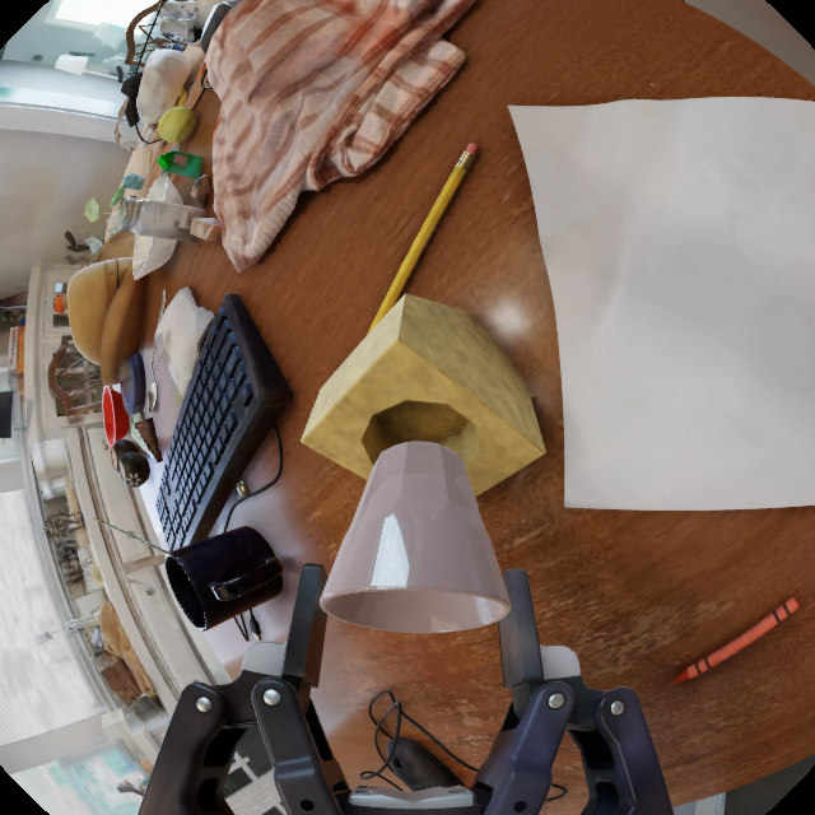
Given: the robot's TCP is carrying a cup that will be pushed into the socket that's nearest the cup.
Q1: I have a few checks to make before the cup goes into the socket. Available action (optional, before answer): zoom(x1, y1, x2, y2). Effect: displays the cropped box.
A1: zoom(230, 350, 590, 710)
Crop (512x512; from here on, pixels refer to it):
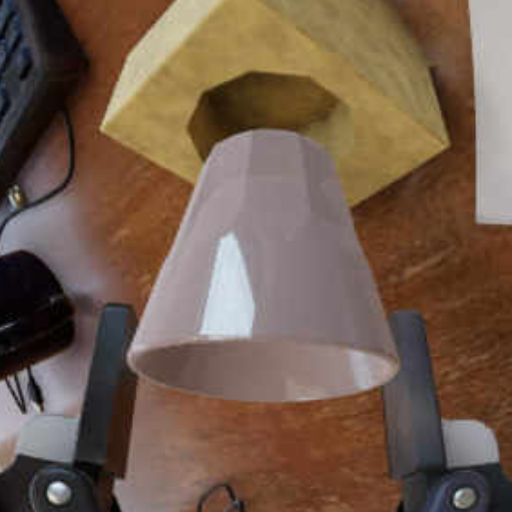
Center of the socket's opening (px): [271, 136]
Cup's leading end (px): [269, 168]
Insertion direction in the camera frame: [0.06, -0.64, 0.76]
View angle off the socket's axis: 46°
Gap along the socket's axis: 10 mm
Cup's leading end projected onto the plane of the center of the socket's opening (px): [271, 141]
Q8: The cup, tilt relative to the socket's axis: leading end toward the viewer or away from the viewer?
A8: Toward
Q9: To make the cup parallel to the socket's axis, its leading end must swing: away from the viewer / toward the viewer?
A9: Away
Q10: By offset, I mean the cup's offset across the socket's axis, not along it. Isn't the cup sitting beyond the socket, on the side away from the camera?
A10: Yes
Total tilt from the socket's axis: 5°
